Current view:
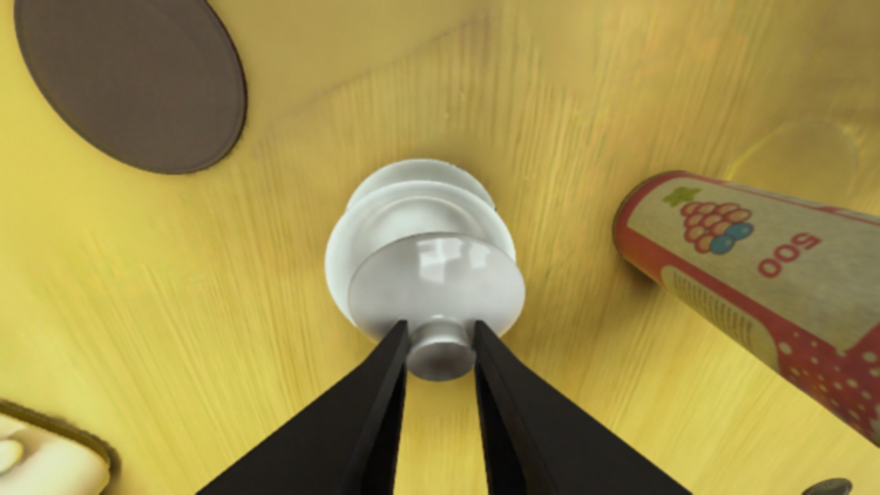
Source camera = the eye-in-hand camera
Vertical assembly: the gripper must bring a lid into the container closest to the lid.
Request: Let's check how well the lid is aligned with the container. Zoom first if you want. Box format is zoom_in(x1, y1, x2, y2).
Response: zoom_in(260, 120, 600, 460)
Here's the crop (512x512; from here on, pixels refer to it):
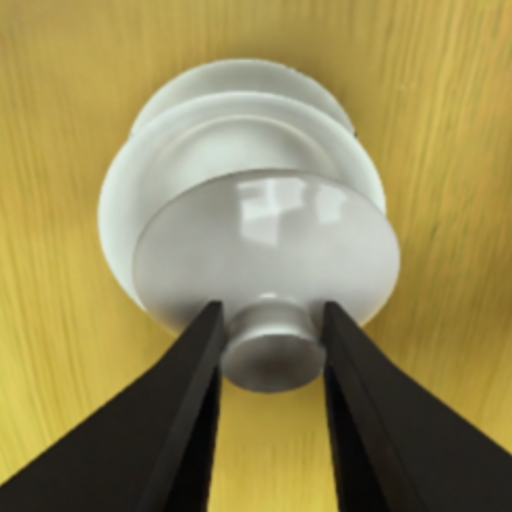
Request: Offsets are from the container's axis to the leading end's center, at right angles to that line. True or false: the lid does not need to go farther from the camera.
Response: True
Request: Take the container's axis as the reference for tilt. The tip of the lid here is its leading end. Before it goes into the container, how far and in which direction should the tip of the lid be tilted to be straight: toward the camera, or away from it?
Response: 12° away from the camera
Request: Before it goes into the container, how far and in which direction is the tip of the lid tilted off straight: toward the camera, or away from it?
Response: 12° toward the camera
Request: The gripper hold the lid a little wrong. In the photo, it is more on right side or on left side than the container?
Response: Right side
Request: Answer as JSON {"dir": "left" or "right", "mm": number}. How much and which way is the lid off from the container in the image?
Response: {"dir": "right", "mm": 6.3}
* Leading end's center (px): (267, 275)
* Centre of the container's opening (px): (243, 233)
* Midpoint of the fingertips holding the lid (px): (273, 320)
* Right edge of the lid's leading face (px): (397, 268)
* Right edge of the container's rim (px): (376, 226)
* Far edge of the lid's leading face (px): (269, 353)
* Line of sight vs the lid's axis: 47°
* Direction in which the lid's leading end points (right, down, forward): [-0.06, -0.59, 0.80]
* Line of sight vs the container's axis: 30°
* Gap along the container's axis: 14.5 mm
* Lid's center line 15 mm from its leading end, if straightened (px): (270, 309)
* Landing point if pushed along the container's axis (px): (265, 248)
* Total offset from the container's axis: 8.6 mm
